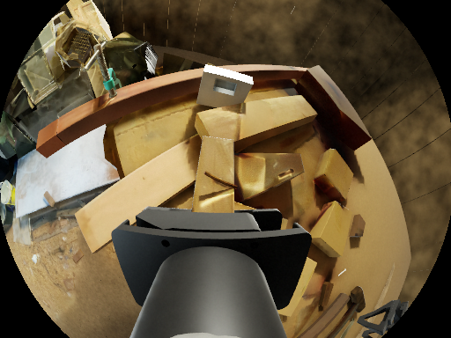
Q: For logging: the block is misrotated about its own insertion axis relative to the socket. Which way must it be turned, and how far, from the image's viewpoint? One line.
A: clockwise 9 degrees
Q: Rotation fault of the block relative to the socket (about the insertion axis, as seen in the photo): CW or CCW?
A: CCW
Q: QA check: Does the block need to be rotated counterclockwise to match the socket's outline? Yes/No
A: No
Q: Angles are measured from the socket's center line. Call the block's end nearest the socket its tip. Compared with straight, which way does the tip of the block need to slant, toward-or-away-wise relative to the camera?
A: Toward the camera
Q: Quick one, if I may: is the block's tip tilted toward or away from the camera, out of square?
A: Away
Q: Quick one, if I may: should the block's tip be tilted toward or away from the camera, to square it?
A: Toward
